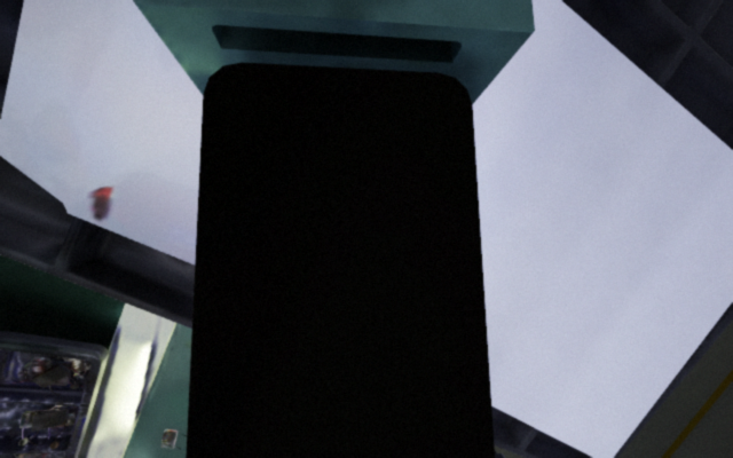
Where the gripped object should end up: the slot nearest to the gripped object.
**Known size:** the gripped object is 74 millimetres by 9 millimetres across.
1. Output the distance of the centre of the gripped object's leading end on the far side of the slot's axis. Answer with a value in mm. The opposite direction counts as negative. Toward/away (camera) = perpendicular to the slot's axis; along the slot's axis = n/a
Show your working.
Leading end at [343, 74], slot at [342, 45]
Gap along the axis ≈ 13.1 mm
Pushed straight in, it lands at [343, 33]
Its miss has a component of 12.1 px to the near side
Scale that way ≈ 2.45 px/mm
Offset = 12.1 / 2.45 = 4.9 mm
=> -4.9
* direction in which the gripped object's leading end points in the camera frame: [-0.02, -0.99, 0.12]
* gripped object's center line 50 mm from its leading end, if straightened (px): [344, 248]
